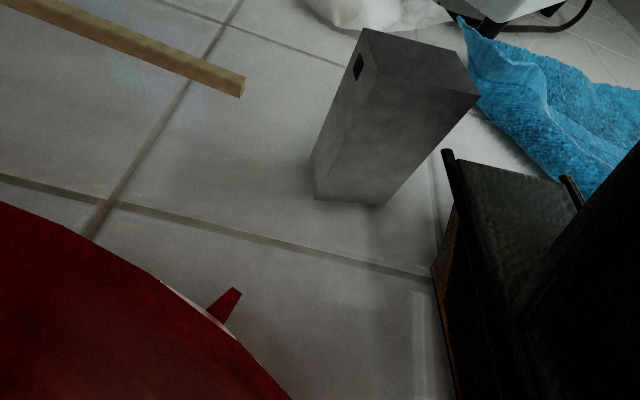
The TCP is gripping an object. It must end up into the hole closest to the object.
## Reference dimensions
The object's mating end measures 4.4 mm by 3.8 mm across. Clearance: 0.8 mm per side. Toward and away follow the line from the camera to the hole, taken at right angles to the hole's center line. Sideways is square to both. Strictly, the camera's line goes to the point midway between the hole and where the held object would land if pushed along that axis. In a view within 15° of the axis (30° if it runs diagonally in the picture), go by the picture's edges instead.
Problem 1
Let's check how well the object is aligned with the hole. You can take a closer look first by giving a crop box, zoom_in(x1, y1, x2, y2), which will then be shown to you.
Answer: zoom_in(40, 0, 420, 380)
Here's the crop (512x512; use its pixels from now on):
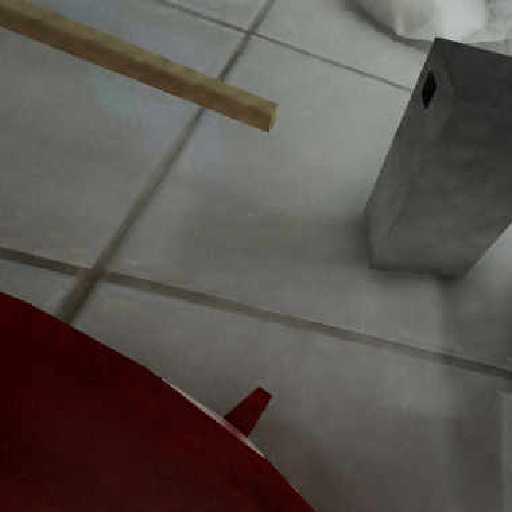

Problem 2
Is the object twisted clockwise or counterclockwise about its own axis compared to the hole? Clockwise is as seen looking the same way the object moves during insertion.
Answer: Counterclockwise

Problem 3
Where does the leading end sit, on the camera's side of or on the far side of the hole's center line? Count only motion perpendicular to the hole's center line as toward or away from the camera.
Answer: Camera's side

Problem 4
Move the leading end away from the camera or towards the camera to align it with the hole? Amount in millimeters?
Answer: Away, 5.4 mm

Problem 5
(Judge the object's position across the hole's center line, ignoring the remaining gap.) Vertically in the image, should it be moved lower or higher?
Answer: Higher

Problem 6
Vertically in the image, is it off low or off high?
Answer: Low

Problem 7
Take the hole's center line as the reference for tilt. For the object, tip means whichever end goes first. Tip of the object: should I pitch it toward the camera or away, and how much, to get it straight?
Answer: Away, 11.7°
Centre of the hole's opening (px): [428, 90]
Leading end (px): [273, 118]
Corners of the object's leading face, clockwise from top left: [279, 103], [274, 123], [267, 134], [272, 113]
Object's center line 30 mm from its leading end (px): [85, 42]
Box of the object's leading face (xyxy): [267, 103, 279, 134]
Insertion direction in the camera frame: [0.95, 0.06, 0.31]
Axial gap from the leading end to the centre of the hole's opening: 28.6 mm
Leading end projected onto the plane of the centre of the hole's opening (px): [427, 145]
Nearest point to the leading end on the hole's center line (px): [277, 57]
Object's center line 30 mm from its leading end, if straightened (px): [64, 82]
